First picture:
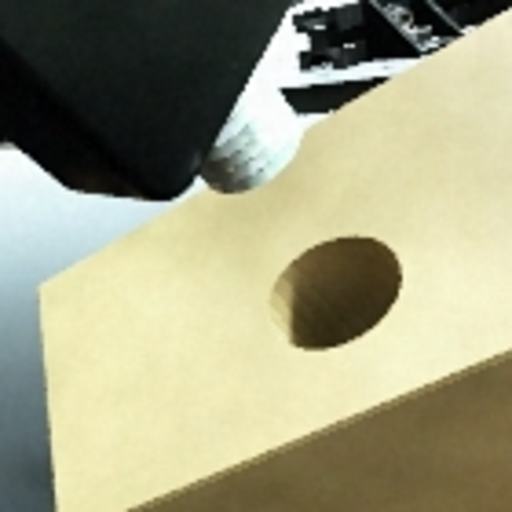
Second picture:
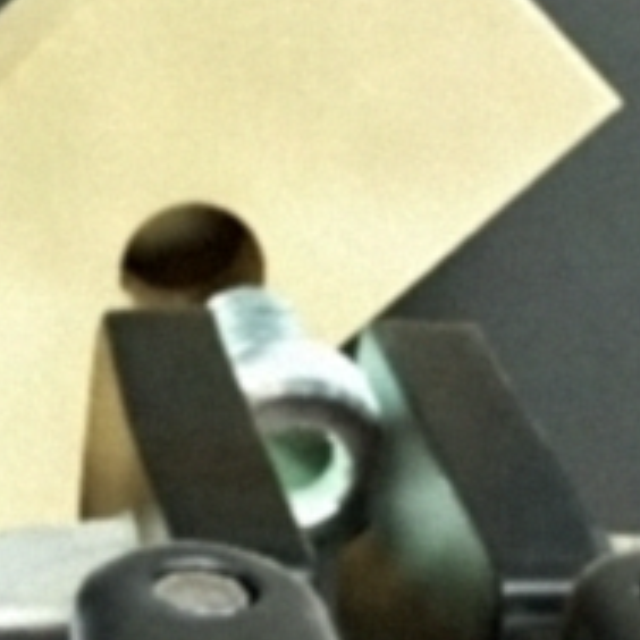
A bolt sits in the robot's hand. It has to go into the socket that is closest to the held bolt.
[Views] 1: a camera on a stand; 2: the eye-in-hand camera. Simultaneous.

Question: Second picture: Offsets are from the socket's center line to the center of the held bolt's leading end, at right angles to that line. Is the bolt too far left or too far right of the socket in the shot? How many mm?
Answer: Right, 2.2 mm

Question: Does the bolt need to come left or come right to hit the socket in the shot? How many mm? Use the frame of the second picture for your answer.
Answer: Left, 2.2 mm

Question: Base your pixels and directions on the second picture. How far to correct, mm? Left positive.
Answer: 2.2 mm

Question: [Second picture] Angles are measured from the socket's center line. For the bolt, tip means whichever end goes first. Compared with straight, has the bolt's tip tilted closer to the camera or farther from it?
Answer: Closer to the camera.
